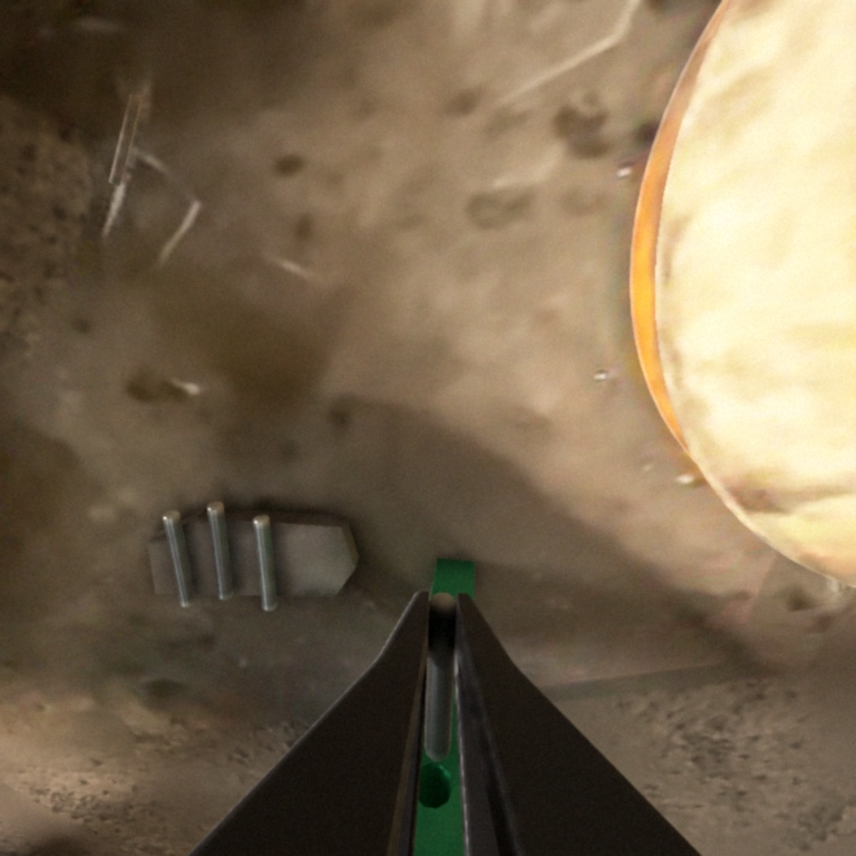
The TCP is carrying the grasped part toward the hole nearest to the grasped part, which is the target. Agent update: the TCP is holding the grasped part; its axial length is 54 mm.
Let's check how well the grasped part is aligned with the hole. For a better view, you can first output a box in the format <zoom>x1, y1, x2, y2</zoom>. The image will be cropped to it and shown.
<zoom>320, 660, 500, 840</zoom>
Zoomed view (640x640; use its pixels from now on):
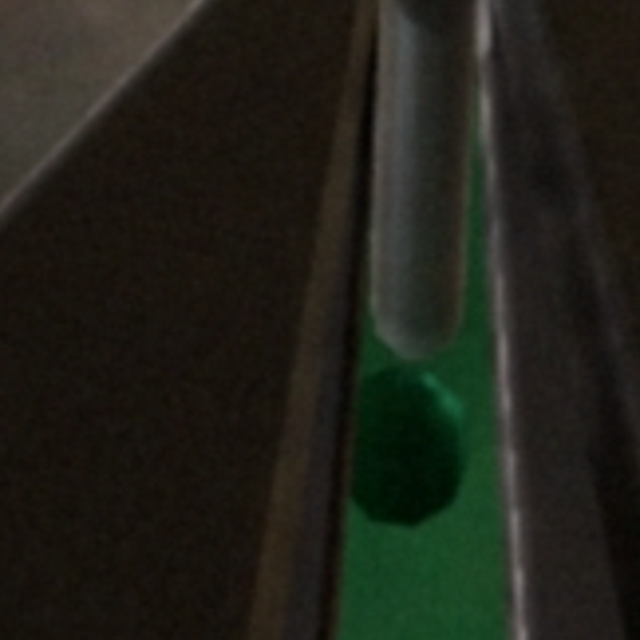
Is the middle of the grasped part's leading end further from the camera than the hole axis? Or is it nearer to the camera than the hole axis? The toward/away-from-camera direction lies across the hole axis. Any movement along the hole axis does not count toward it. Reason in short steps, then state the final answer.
Leading end at (416, 322), hole at (399, 443)
Gap along the axis ≈ 9.5 mm
Pushed straight in, it lands at (412, 402)
Its miss has a component of 41.9 px further from the camera
Scale that way ≈ 13.44 px/mm
Offset = 41.9 / 13.44 = 3.1 mm
So: Further
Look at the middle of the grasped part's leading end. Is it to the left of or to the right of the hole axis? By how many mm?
0.9 mm right
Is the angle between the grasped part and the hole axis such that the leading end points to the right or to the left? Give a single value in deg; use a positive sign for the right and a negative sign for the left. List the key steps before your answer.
Leading end at (416, 322)
30 mm back along its center line: (426, 47)
If it were straight, that would be at (430, 41)
The difference has a component of 3.2 px to the left
At about 13.39 px/mm, that's 3.2 / 13.39 = 0.2 mm
Its back end leans asin(0.2 / 30) = 0° that way
So: 0
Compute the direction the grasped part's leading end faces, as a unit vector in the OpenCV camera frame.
[-0.02, 0.94, 0.34]
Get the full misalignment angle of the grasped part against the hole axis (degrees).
1
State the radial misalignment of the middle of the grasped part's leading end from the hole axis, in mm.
3.2
